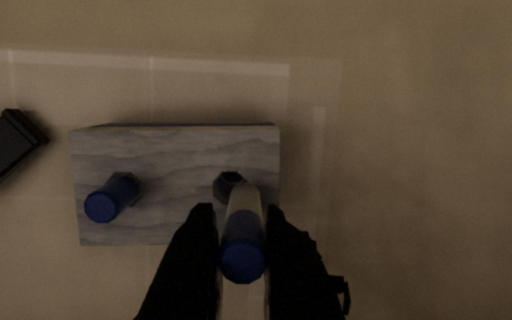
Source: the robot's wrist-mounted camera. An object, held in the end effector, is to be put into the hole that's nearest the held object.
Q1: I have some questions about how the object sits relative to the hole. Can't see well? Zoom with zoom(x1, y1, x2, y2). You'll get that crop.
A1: zoom(190, 150, 290, 250)
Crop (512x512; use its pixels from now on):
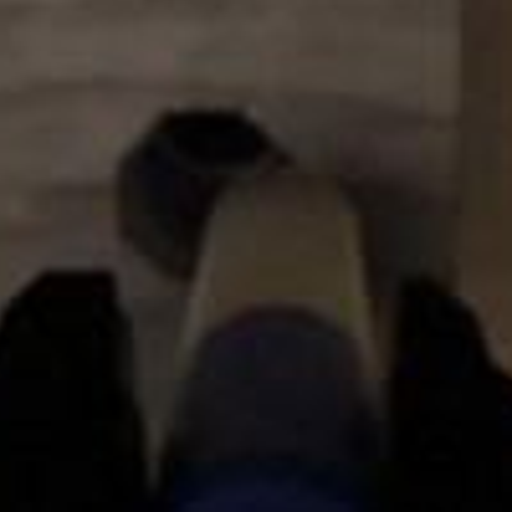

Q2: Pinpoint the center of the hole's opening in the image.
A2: [208, 197]

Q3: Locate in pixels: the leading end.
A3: [282, 235]

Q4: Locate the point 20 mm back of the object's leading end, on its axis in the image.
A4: [278, 347]

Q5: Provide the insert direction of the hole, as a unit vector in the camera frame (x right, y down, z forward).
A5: [-0.03, -0.19, 0.98]

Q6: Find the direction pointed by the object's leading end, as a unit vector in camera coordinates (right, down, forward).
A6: [-0.02, -0.16, 0.99]

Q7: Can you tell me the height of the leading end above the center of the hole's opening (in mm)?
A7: 0.3 mm

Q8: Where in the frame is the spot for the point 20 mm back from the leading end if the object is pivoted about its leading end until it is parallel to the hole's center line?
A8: [281, 357]

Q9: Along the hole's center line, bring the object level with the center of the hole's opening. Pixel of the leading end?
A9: [282, 234]

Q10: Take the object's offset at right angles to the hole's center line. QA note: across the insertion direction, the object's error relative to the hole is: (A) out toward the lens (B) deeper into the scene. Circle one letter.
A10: B

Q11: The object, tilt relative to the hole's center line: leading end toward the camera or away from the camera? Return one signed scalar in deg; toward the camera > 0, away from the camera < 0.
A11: -1

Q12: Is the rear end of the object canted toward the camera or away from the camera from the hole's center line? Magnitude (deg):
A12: toward, 1°
